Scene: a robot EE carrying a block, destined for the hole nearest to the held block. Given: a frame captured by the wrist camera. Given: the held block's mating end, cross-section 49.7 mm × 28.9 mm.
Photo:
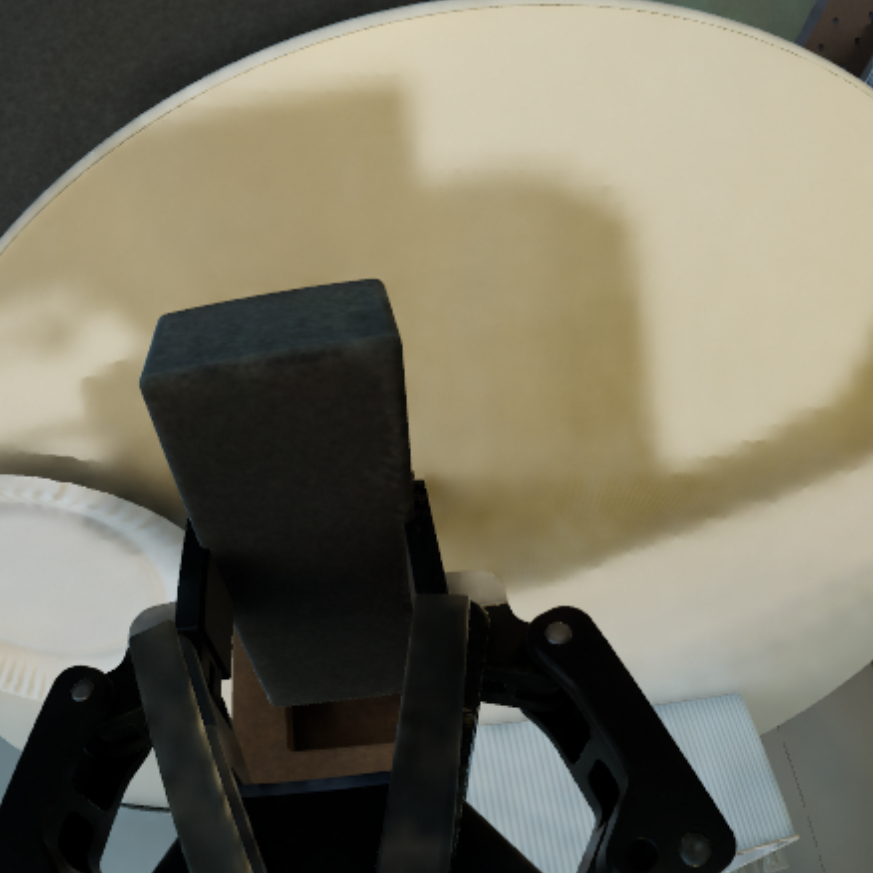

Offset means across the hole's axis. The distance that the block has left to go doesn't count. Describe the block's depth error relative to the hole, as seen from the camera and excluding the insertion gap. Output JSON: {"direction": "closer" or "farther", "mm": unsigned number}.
{"direction": "farther", "mm": 2.3}
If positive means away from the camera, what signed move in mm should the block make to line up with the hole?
-2.3 mm
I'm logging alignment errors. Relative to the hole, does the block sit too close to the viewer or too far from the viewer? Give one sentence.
It sits too far from the viewer.
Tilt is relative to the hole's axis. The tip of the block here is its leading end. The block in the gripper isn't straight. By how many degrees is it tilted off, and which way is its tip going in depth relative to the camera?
3°, tip toward the camera
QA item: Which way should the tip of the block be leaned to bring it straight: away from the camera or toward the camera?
The tip should be leaned 3° away from the camera.
